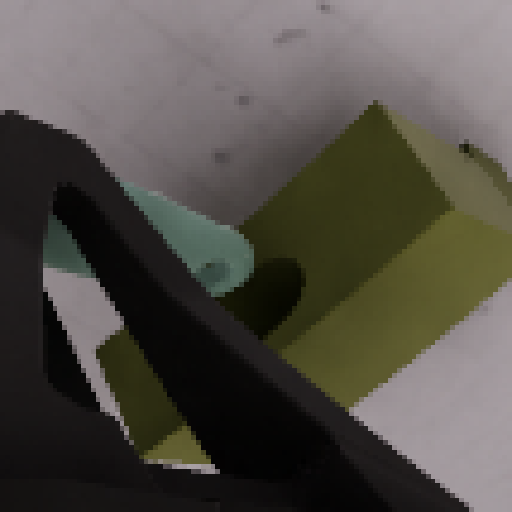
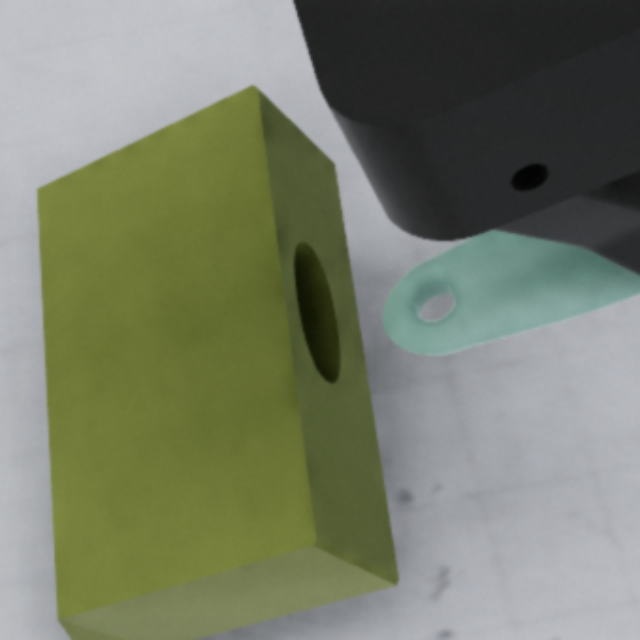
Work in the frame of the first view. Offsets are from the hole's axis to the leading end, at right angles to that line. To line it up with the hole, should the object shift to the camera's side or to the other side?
the other side
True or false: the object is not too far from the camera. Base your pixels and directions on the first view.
True
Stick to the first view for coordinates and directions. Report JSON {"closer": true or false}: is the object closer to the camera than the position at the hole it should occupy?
{"closer": true}
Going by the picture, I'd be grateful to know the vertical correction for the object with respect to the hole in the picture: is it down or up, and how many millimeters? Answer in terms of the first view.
Down, 5.1 mm
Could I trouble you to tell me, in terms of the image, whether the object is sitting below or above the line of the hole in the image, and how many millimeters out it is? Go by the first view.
Above, 5.1 mm
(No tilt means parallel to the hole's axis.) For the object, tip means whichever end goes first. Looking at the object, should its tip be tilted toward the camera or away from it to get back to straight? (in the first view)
away
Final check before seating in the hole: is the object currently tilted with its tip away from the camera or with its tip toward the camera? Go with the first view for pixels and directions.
It is tilted with its tip 11.7° toward the camera.
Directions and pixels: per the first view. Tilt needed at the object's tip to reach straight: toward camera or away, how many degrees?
Away, 11.7°
